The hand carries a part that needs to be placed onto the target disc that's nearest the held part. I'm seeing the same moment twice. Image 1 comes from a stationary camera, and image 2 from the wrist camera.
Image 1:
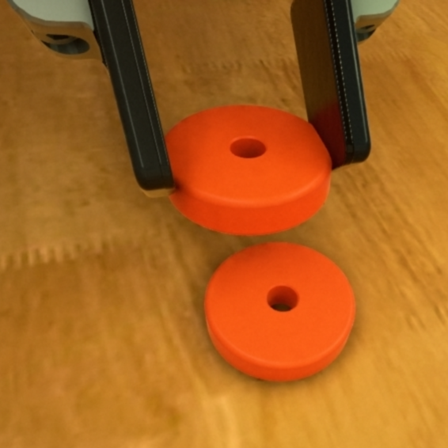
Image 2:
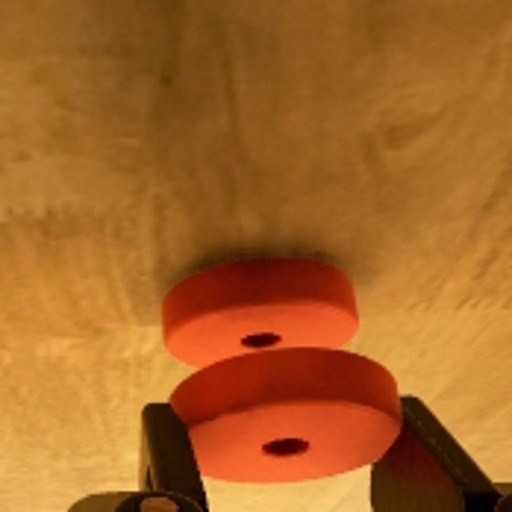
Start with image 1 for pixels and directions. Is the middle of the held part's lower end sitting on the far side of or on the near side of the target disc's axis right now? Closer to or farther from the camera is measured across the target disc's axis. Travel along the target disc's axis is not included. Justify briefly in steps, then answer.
Image 1: leading end at (249, 182), target disc at (282, 297)
Image 2: leading end at (279, 394), target disc at (260, 341)
Let g be the gap along the axis, d the offset away from image 1's camera, and s the offset to the right in image 1
s ≈ -9.1 mm
In image 1 it looks 26.1 mm out along the axis: 0.55 g + 0.83 d + 0.06 s = 26.1
In image 2 it looks 9.2 mm out along the axis: 0.94 g - 0.31 d + 0.18 s = 9.2
Solving: g = 18.2 mm, d = 20.1 mm
Answer: Far side
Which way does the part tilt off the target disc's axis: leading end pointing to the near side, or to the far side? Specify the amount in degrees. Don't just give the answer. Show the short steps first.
Leading end at (249, 182)
10 mm back along its center line: (247, 145)
If it were straight, that would be at (250, 147)
The difference has a component of 2.7 px to the far side
At about 3.0 px/mm, that's 2.7 / 3.0 = 0.9 mm
Its rear end leans asin(0.9 / 10) = 5° that way, so its leading end points to the near side
Answer: Near side, 5 degrees
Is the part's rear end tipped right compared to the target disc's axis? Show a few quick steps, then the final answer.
Leading end at (249, 182)
10 mm back along its center line: (247, 145)
If it were straight, that would be at (250, 147)
The difference has a component of 2.5 px left
At about 4.69 px/mm, that's 2.5 / 4.69 = 0.5 mm
Its rear end leans asin(0.5 / 10) = 3° that way, so its leading end points right
Answer: No
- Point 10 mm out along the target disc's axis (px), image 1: (285, 273)
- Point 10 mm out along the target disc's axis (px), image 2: (266, 390)
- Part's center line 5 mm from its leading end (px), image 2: (282, 422)
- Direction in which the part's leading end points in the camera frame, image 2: [-0.01, -0.89, 0.46]
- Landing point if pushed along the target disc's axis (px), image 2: (267, 296)
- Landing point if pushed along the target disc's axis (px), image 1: (249, 233)
